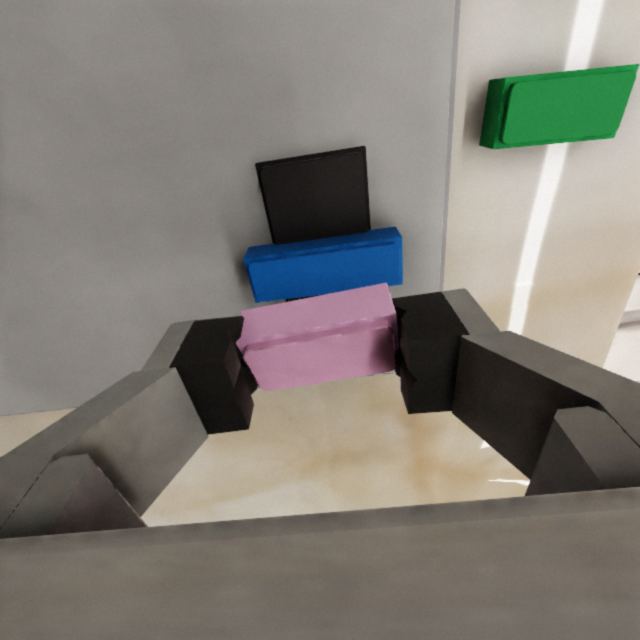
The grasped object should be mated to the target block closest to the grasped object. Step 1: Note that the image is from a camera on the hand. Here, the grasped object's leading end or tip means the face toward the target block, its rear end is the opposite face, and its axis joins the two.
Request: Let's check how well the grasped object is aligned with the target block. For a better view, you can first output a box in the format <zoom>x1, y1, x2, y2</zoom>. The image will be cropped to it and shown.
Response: <zoom>160, 180, 500, 520</zoom>
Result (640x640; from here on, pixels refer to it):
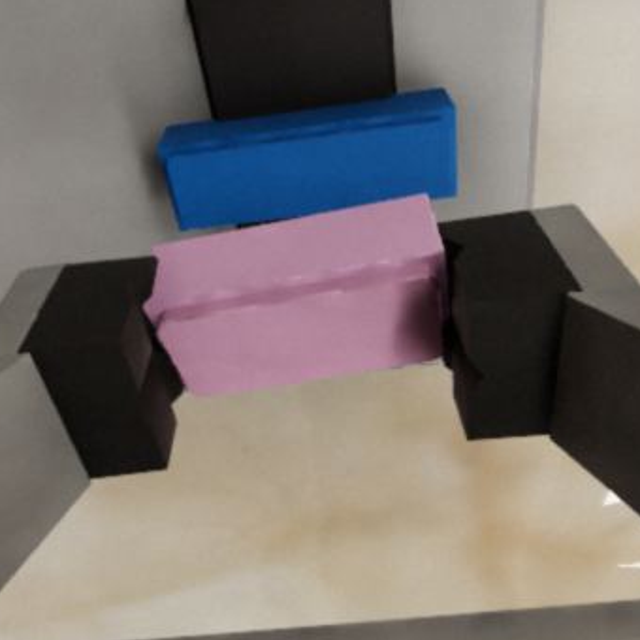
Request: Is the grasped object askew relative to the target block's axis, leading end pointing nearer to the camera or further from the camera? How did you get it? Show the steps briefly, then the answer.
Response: If it were straight, the grasped object would be seen about 33° from end-on
It's seen about 43° from end-on
Its rear end leans 43 - 33 = 10° further from the camera, so its leading end points nearer to the camera
=> nearer
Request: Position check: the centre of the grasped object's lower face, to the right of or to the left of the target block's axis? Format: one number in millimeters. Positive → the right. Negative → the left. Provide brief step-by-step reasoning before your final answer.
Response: Leading end at [300, 270], target block at [310, 177]
Gap along the axis ≈ 30.2 mm
Pushed straight on, it lands at [299, 167]
Its miss has a component of 10.2 px to the left
Scale that way ≈ 6.18 px/mm
Offset = 10.2 / 6.18 = 1.7 mm
=> -1.7
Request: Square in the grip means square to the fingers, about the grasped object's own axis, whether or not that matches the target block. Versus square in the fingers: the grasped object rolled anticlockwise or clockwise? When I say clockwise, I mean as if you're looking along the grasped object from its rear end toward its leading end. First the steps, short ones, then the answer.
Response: Across its leading end, its midline runs from [174, 293] to [432, 246]
Square in the fingers, that would run from [171, 285] to [433, 254]
So it's rolled about 5° anticlockwise
=> anticlockwise
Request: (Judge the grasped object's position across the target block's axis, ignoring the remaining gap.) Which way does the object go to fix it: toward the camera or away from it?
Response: Away from the camera, 1.9 mm.
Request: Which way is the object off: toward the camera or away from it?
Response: Toward the camera, 1.9 mm.
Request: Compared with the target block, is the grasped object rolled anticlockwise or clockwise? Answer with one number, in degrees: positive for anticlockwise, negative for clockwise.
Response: 4
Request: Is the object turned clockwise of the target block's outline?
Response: No.
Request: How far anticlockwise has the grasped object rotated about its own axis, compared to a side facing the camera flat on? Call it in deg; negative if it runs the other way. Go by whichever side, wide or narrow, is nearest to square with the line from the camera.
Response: 10
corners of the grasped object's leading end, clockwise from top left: [151, 246], [427, 192], [437, 292], [195, 334]
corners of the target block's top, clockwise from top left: [161, 156], [452, 117], [453, 198], [182, 232]
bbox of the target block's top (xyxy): [161, 117, 453, 232]
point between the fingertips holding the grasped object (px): [301, 281]
